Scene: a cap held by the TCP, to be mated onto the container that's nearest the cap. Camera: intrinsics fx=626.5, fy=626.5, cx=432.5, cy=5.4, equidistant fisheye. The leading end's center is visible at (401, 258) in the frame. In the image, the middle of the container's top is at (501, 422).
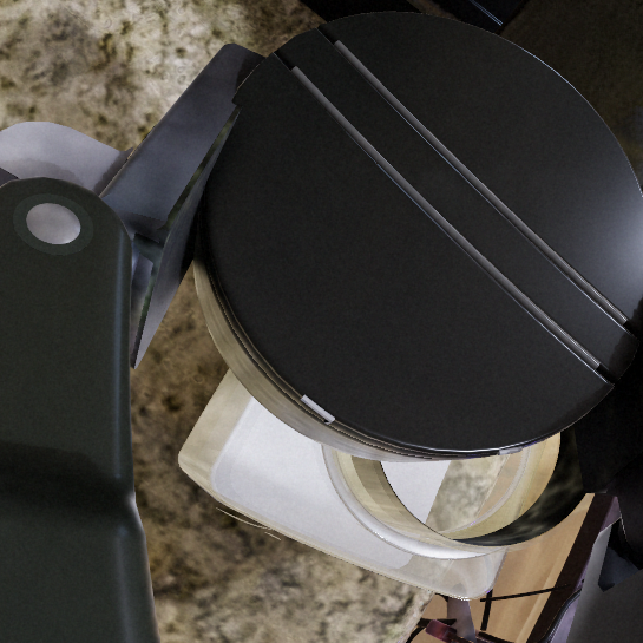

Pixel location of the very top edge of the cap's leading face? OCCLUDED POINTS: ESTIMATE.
(345, 88)
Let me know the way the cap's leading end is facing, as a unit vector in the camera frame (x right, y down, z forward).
[-0.37, 0.63, 0.68]
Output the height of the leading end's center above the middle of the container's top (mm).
28.1
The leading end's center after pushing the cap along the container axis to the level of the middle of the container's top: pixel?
(340, 302)
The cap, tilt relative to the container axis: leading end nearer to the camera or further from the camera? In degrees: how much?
2.4° further
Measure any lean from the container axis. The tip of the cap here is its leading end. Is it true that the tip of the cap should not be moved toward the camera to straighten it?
No
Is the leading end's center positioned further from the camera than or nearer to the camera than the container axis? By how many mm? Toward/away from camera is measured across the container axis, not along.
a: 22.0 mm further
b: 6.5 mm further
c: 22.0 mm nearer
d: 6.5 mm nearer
c
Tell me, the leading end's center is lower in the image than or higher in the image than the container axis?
Higher
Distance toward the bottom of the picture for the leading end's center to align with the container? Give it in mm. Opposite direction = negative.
30.2
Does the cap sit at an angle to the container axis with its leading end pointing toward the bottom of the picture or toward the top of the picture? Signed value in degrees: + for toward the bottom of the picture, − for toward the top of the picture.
2.3
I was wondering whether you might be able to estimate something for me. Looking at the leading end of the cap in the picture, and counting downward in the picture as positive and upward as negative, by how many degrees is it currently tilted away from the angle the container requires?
+2.3°
